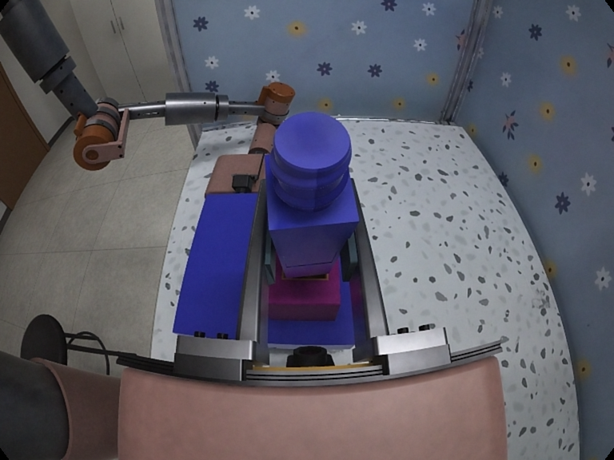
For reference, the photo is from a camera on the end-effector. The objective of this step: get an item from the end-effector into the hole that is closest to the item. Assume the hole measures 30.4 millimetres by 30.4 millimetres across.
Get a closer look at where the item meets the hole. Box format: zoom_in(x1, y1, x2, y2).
zoom_in(180, 100, 410, 330)
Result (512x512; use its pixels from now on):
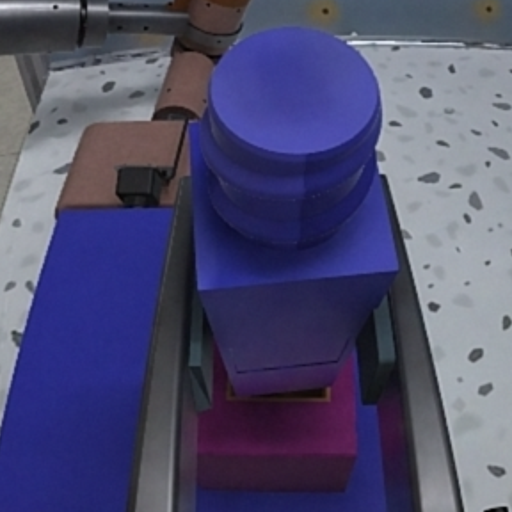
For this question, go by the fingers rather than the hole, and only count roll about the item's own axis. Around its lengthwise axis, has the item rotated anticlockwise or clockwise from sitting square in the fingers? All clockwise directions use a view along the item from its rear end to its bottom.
anticlockwise
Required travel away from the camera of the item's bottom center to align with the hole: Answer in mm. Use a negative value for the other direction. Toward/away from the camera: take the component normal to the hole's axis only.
0.2
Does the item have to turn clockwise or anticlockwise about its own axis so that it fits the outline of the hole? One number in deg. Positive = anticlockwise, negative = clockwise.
-8
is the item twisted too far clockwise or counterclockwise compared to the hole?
counterclockwise
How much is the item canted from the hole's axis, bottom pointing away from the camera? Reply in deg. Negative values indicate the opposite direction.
14
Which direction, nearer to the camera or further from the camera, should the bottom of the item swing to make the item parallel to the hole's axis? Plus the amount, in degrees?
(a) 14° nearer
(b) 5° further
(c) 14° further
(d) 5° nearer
a
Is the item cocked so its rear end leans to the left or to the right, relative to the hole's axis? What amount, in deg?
right, 2°
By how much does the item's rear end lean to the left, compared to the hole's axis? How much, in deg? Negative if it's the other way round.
-2
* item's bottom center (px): (278, 346)
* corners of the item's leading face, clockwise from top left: (228, 306), (318, 297), (331, 386), (236, 397)
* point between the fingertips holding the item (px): (282, 209)
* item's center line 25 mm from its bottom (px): (280, 324)
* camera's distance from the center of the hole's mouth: 18.9 cm
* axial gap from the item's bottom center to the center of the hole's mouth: 6.2 mm
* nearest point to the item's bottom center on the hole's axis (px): (278, 345)
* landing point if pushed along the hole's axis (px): (279, 355)
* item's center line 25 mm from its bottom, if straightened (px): (276, 304)
